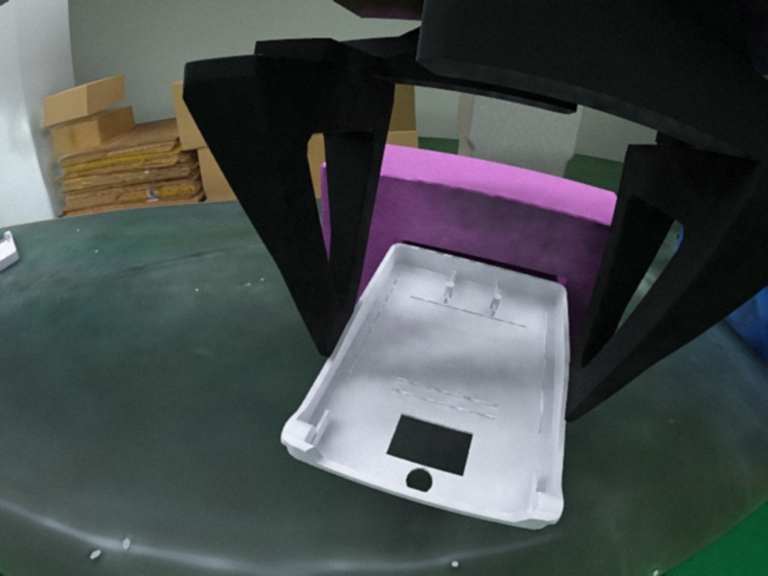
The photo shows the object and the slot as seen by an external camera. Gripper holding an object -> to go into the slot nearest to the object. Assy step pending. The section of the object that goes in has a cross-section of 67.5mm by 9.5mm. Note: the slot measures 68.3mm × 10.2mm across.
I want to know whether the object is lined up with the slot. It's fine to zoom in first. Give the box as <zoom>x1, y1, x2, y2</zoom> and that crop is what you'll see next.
<zoom>280, 170, 630, 520</zoom>
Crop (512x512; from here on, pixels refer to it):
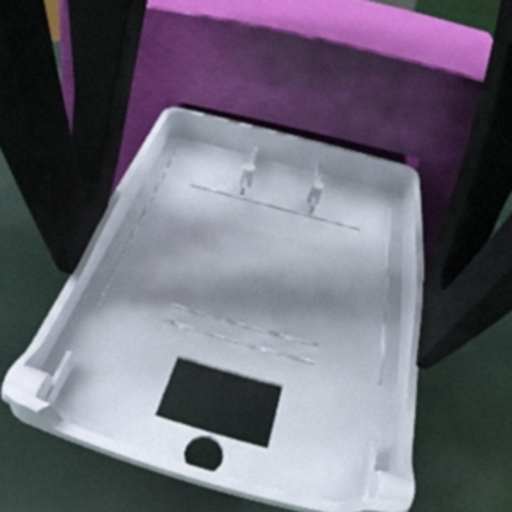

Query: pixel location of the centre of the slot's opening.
(289, 144)

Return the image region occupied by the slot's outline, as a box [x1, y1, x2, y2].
[163, 99, 420, 190]

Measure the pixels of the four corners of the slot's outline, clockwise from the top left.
(165, 99), (420, 158), (408, 190), (163, 131)

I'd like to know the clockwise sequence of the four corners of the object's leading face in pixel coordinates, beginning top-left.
(170, 104), (415, 166), (403, 193), (167, 133)

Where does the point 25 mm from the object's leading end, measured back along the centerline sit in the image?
(274, 212)

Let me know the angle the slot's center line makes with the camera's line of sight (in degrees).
31 deg

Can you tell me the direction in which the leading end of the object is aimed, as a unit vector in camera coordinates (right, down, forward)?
[0.33, -0.60, 0.73]

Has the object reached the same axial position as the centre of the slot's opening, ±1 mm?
Yes

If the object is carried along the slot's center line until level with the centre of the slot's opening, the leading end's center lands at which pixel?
(290, 147)

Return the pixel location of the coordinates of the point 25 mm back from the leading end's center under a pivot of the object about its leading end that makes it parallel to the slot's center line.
(275, 207)

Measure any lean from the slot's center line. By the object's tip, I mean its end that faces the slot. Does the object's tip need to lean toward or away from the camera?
It needs to lean away from the camera.

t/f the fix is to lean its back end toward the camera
true

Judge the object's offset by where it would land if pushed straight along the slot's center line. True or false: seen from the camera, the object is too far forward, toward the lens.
False

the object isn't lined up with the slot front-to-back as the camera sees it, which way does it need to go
forward, toward the camera
